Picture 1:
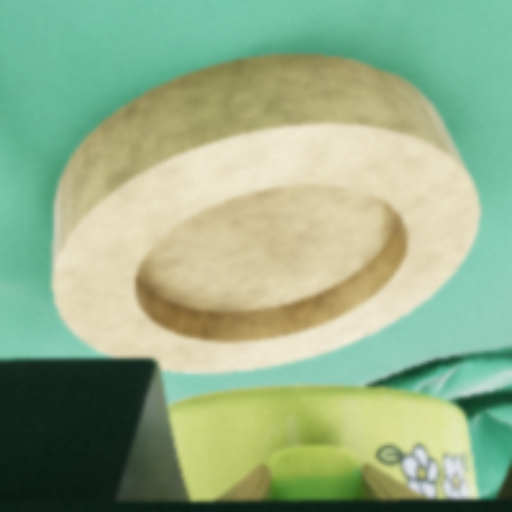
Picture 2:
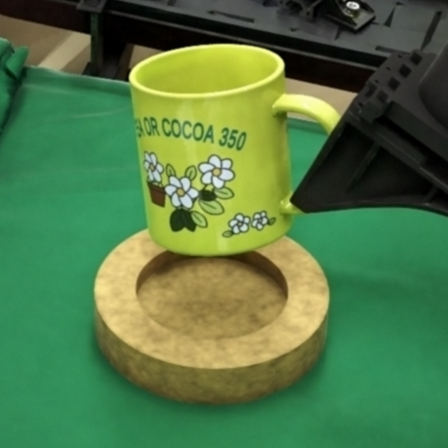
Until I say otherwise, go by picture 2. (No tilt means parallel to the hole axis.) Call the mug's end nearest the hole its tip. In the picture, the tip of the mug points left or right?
right

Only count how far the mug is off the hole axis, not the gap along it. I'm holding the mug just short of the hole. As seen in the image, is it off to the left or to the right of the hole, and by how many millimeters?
To the right, 4.2 mm

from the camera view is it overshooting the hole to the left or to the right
to the right

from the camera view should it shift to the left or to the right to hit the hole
to the left

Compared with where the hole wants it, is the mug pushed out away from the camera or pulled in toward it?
Pulled in

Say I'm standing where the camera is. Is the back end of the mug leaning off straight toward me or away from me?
Away
